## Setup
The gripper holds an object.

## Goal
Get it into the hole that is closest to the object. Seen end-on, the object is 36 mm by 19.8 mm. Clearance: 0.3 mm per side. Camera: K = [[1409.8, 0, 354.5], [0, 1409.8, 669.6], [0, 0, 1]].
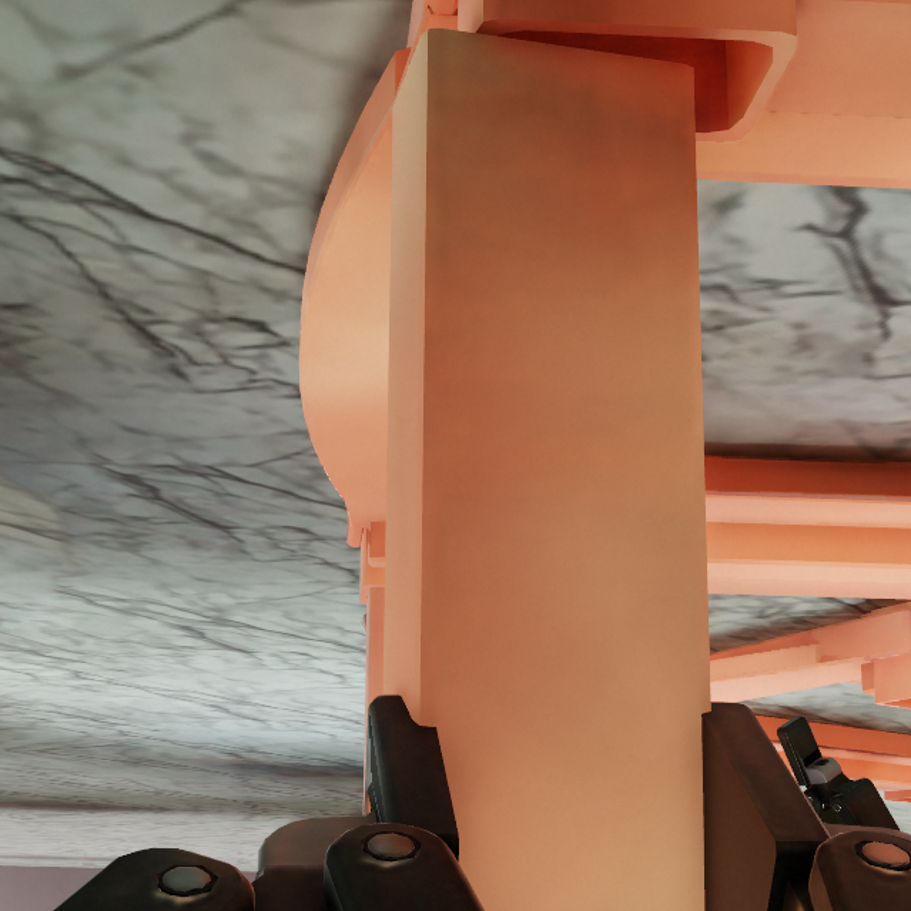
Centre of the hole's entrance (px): (619, 84)
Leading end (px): (539, 91)
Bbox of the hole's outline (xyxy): [470, 27, 785, 134]
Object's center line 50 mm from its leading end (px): (540, 452)
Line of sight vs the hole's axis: 56 degrees
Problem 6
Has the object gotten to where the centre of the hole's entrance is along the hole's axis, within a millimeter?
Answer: Yes
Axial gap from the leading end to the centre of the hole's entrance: 0.2 mm
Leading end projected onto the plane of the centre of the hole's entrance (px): (539, 90)
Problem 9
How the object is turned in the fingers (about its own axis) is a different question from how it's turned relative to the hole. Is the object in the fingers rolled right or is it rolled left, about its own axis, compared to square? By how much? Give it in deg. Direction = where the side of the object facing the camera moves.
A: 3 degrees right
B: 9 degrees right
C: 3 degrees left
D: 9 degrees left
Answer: B
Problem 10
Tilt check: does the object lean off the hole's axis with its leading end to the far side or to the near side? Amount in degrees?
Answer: Near side, 1 degree
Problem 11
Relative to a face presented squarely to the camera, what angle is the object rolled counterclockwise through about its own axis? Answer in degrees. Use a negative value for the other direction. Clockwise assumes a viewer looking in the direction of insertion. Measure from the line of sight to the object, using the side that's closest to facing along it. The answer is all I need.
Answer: -19
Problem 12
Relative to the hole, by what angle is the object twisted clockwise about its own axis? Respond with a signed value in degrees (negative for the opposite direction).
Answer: +9
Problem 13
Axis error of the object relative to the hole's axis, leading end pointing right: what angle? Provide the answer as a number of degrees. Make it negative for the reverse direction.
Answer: 0
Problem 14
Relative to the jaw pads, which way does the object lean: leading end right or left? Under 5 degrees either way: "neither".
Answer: neither
